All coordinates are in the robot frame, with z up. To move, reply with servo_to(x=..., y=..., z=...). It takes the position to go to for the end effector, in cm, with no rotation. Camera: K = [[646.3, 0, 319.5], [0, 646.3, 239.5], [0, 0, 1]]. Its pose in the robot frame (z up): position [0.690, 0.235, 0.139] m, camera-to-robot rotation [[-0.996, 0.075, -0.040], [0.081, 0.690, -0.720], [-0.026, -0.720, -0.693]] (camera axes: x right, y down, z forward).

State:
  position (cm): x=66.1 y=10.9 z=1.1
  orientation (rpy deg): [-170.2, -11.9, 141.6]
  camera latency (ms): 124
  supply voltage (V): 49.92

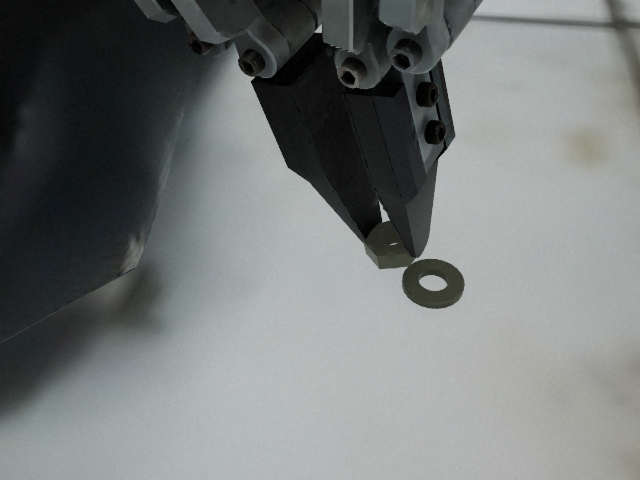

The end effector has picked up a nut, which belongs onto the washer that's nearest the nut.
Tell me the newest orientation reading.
[-170.2, -11.9, 141.6]
